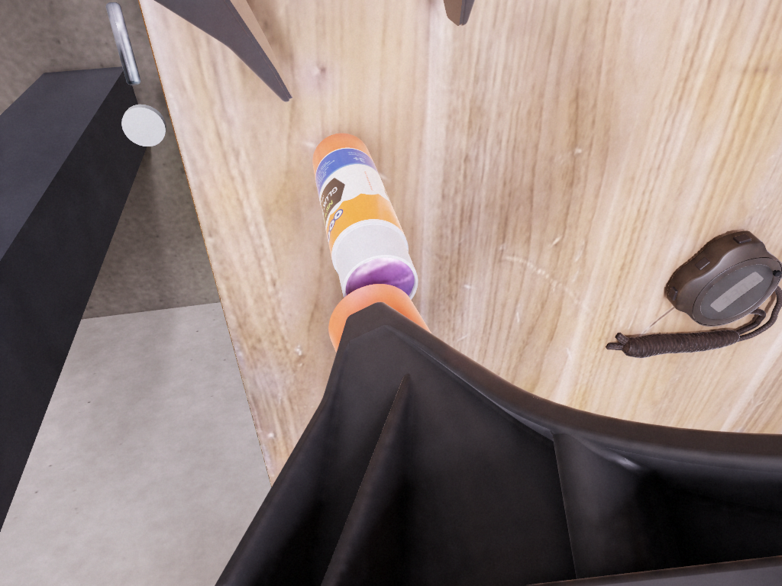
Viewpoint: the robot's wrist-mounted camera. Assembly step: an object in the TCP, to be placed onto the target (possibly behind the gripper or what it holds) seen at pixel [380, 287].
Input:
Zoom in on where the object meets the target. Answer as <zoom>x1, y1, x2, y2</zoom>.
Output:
<zoom>270, 220, 430, 380</zoom>
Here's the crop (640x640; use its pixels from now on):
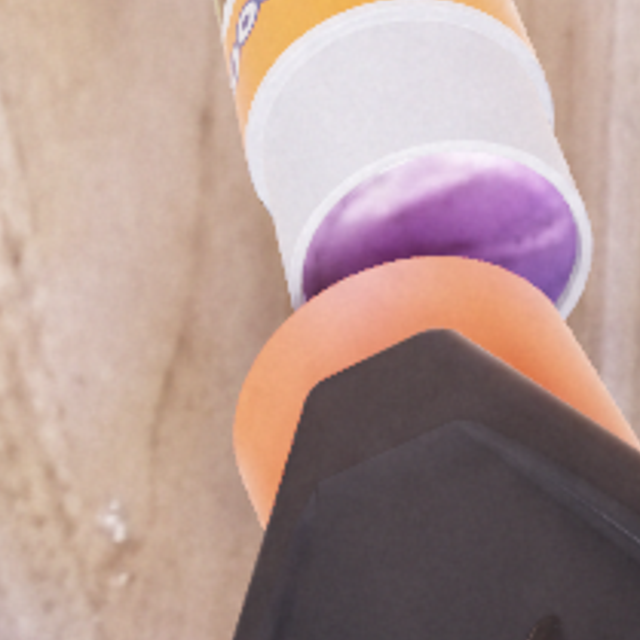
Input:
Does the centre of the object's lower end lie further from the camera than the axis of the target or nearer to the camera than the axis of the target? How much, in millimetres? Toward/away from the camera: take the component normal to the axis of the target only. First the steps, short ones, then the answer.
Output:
Leading end at (408, 409), target at (443, 270)
Gap along the axis ≈ 11.9 mm
Pushed straight on, it lands at (382, 312)
Its miss has a component of 23.8 px further from the camera
Scale that way ≈ 9.65 px/mm
Offset = 23.8 / 9.65 = 2.5 mm
Answer: 2.5 mm further
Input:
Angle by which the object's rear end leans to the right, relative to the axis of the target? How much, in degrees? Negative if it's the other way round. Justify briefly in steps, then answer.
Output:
Leading end at (408, 409)
10 mm back along its center line: (448, 486)
If it were straight, that would be at (433, 499)
The difference has a component of 18.3 px to the right
At about 13.89 px/mm, that's 18.3 / 13.89 = 1.3 mm
Its rear end leans asin(1.3 / 10) = 7° that way, so its leading end points to the left
Answer: 7
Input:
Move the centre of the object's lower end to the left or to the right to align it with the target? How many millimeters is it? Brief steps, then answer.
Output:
Leading end at (408, 409), target at (443, 270)
Gap along the axis ≈ 11.9 mm
Pushed straight on, it lands at (382, 312)
Its miss has a component of 69.9 px to the left
Scale that way ≈ 12.55 px/mm
Offset = 69.9 / 12.55 = 5.6 mm
Answer: 5.6 mm right
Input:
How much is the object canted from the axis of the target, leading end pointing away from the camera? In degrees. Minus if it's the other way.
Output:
4
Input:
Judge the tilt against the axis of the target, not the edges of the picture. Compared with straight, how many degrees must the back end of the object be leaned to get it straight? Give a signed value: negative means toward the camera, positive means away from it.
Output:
+4°
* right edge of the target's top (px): (592, 227)
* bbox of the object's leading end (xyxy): [233, 256, 575, 551]
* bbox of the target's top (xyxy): [291, 144, 593, 386]
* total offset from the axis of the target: 6.1 mm
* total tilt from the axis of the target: 9 deg
